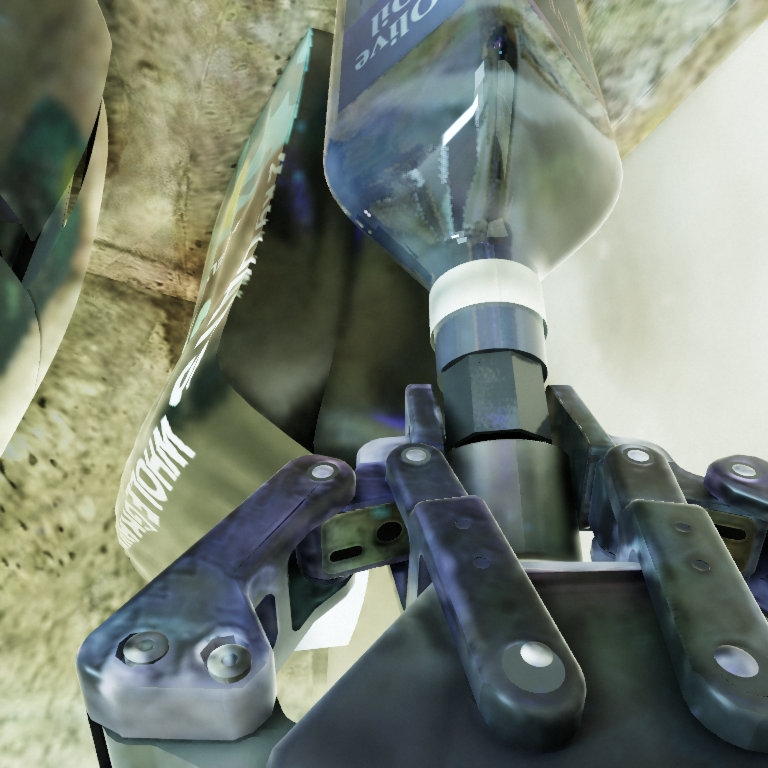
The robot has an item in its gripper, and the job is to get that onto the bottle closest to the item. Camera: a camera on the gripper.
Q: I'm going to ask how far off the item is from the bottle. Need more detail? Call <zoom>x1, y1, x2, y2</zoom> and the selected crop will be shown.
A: <zoom>410, 390, 610, 590</zoom>
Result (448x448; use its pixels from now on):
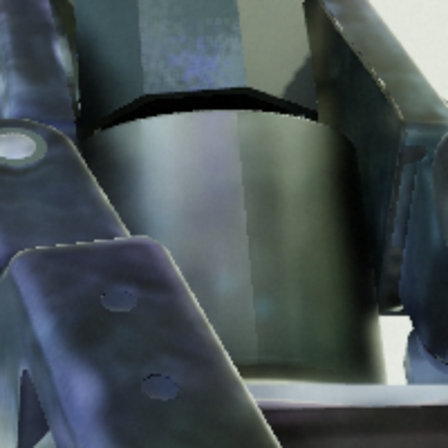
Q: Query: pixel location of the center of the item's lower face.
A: (204, 166)
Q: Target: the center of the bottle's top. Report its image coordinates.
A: (200, 140)
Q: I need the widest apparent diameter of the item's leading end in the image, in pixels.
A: 302 px
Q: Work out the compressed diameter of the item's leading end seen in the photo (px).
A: 104 px
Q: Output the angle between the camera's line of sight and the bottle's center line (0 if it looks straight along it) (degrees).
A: 66 degrees
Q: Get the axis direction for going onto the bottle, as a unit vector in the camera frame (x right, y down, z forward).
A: [0.00, -0.86, 0.51]
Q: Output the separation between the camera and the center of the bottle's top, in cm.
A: 15.8 cm
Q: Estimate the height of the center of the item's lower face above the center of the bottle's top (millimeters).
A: 2.9 mm
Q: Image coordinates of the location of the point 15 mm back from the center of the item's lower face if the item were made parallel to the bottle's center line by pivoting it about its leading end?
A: (217, 300)
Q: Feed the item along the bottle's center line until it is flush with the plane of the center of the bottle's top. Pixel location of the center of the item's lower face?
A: (202, 142)
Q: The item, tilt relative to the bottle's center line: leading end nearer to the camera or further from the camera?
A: Nearer
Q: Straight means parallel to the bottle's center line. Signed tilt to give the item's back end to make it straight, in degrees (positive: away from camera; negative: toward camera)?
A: -3°
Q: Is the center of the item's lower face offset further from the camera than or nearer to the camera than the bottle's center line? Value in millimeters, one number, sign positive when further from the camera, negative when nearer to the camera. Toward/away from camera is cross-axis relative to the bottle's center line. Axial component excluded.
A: 0.3
